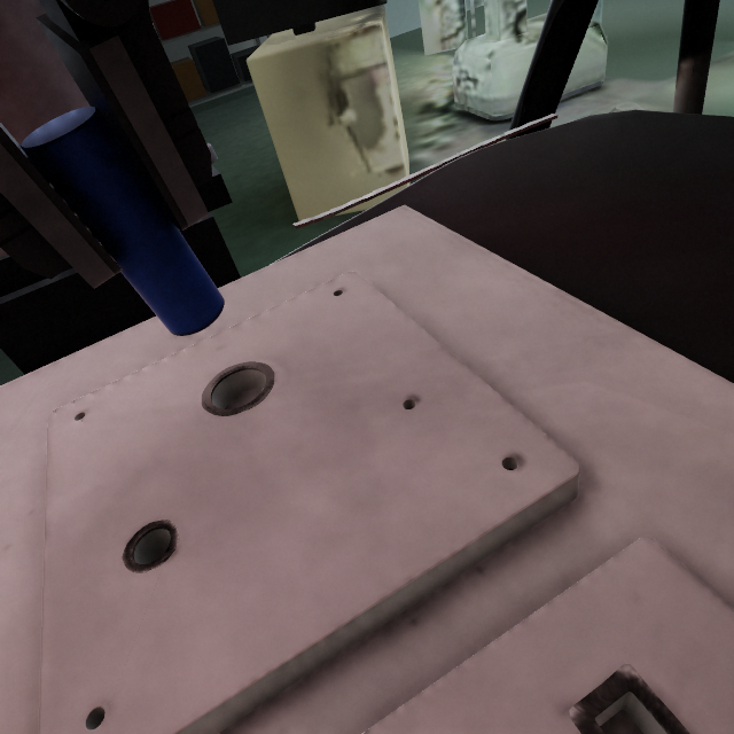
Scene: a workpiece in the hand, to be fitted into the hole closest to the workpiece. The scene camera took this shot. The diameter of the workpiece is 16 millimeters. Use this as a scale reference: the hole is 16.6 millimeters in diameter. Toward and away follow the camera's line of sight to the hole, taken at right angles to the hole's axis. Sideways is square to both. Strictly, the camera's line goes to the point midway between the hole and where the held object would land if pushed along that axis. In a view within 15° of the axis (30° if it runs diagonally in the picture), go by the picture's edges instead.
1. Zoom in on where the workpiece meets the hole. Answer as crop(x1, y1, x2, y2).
crop(0, 50, 430, 480)
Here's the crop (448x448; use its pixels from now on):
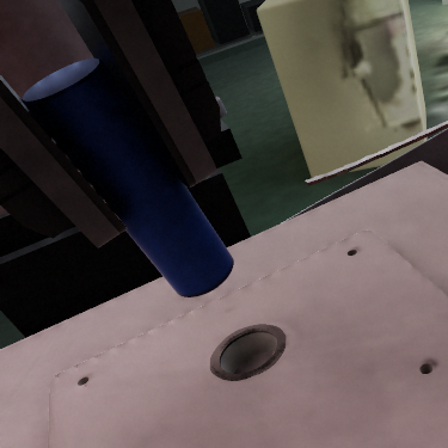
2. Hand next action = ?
Swing the workpiece's upper end 6° right and 4° away from the camera, pivoting on its bottom. Then push it straight in.
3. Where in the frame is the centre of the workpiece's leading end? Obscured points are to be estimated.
(205, 275)
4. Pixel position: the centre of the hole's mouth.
(248, 351)
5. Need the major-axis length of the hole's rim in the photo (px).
62 px
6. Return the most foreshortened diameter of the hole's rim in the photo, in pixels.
36 px
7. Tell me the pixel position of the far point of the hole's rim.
(239, 335)
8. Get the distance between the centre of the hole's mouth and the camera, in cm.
15.1 cm
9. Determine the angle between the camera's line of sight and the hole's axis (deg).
53°
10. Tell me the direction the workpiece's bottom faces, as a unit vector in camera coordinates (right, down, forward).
[0.28, 0.64, 0.72]
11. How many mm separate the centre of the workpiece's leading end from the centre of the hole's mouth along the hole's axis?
27 mm
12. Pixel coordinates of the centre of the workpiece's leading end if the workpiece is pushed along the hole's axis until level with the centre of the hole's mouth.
(247, 351)
